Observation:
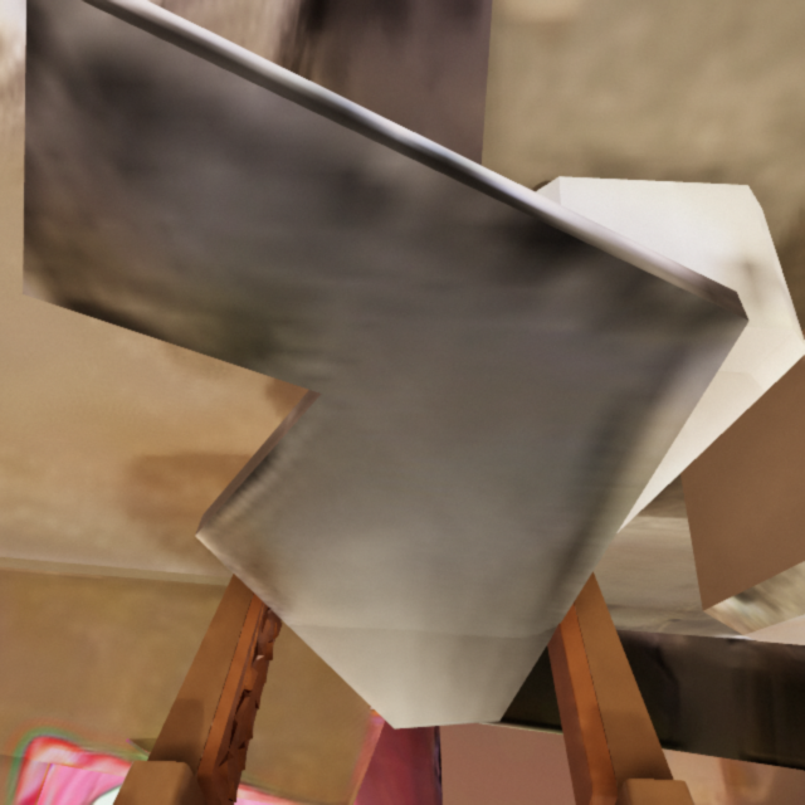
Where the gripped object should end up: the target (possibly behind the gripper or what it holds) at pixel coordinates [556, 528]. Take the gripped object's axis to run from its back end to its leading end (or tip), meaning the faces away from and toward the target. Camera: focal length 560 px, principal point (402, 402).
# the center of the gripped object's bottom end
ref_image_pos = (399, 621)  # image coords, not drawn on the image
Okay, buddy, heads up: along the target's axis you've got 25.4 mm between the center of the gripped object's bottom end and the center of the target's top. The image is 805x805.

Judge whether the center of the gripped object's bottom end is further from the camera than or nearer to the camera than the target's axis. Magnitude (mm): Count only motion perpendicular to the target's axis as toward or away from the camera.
Nearer, 18.2 mm
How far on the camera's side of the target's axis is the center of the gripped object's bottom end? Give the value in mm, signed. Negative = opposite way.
18.2
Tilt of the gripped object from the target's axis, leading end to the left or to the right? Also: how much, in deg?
Left, 1 degree
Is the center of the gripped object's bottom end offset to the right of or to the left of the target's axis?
Left
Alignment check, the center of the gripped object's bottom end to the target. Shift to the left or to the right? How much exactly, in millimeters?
Right, 31.4 mm
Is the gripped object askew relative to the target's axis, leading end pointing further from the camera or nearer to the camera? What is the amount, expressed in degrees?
Further, 9 degrees
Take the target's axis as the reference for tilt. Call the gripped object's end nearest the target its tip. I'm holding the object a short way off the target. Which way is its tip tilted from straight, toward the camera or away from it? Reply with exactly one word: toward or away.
away
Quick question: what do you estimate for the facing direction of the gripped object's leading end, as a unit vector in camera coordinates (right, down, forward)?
[0.09, -0.78, 0.62]
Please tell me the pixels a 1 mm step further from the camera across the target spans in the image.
1.5
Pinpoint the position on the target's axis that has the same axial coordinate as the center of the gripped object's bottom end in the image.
(561, 648)
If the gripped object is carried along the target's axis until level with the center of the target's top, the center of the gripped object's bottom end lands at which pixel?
(411, 492)
